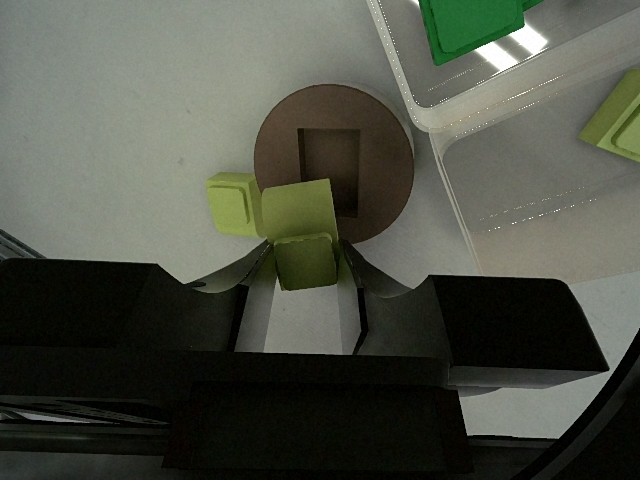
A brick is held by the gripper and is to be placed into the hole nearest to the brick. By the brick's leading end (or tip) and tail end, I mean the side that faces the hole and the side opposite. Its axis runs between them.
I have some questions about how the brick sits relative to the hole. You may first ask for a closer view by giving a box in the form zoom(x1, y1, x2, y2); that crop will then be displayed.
zoom(160, 40, 440, 320)
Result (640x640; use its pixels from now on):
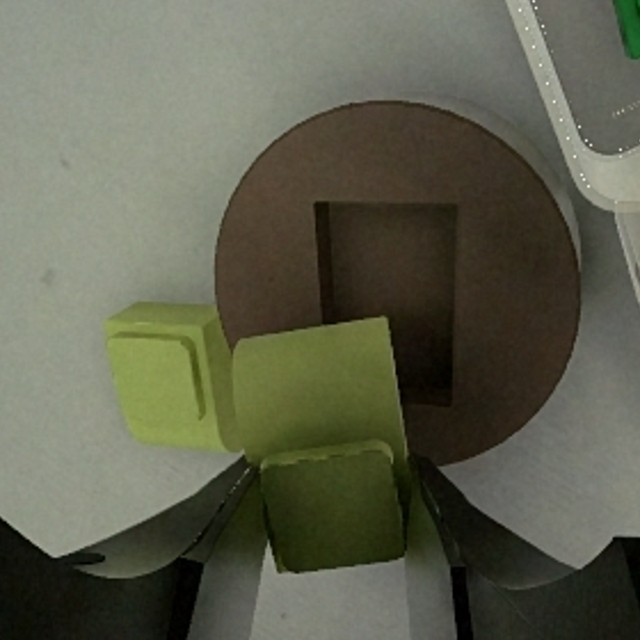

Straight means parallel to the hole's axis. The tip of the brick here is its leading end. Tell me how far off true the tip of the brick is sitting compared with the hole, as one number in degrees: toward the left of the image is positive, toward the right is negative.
14.2°

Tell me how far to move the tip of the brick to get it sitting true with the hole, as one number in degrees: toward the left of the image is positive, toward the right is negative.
-14.2°

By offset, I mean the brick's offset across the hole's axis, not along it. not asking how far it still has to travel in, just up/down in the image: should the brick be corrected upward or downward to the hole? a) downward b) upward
b

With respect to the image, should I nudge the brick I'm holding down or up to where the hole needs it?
up

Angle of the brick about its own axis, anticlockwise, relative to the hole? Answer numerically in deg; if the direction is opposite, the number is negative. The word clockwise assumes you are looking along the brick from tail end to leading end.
7.7

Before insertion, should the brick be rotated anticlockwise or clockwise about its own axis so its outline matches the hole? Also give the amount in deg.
clockwise, 7.7°

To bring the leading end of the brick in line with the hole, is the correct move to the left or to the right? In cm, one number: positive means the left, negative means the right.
-0.6

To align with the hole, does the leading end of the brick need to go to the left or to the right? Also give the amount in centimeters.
right, 0.6 cm

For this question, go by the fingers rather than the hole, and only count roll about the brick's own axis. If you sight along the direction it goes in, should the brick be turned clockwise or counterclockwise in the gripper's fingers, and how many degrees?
Clockwise, 11.8 degrees

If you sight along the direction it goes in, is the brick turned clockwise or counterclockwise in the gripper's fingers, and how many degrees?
Counterclockwise, 11.8 degrees
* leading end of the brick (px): (332, 429)
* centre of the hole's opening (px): (385, 309)
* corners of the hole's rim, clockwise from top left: (313, 201), (457, 203), (451, 407), (327, 397)
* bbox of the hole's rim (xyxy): [313, 201, 457, 407]
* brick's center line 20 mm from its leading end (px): (327, 471)
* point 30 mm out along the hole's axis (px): (352, 356)
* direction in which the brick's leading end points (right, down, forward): [0.01, -0.46, 0.89]
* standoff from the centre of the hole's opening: 2.5 cm
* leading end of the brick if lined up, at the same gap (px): (358, 347)
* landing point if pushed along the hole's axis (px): (361, 384)
